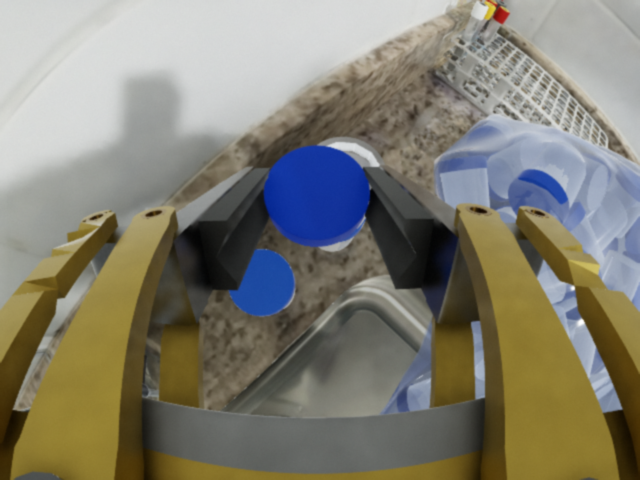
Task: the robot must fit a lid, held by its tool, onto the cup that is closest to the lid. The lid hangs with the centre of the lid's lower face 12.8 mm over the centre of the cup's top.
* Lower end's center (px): (316, 198)
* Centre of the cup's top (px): (345, 172)
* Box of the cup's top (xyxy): [308, 142, 381, 206]
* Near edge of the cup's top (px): (342, 206)
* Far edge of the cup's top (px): (348, 142)
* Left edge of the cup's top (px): (308, 168)
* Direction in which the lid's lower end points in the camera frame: [-0.01, 0.29, 0.96]
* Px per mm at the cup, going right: 1.9
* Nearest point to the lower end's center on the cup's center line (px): (348, 160)
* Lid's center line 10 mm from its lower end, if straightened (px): (316, 189)
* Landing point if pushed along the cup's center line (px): (316, 208)
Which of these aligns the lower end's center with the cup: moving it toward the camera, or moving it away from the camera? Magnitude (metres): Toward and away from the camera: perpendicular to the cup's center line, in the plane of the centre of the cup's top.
Away, 0.0223 m
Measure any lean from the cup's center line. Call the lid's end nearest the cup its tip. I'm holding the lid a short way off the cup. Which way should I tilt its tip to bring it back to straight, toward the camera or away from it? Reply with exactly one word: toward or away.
away
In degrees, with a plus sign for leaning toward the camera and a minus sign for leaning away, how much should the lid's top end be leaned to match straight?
+2°
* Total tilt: 2°
